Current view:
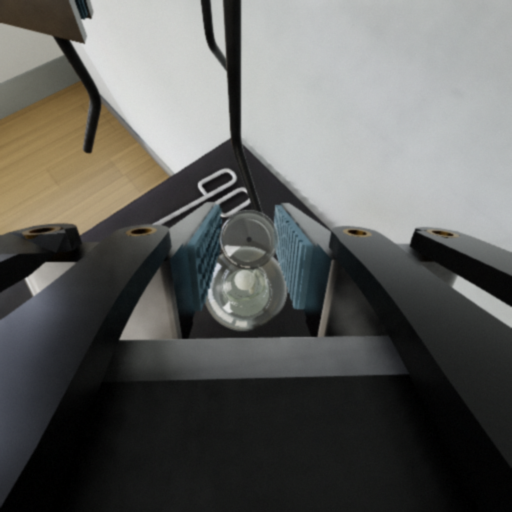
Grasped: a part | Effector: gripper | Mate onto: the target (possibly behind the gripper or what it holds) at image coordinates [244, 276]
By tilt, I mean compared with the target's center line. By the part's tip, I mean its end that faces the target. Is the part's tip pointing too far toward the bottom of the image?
No

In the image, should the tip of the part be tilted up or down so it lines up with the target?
down

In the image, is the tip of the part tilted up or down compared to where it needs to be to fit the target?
up

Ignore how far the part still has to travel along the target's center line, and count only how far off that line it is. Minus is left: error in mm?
3.3 mm

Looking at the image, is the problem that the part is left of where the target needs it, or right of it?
It's right of it.

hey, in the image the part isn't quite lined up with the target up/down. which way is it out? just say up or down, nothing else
up

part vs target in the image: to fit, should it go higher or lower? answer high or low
low
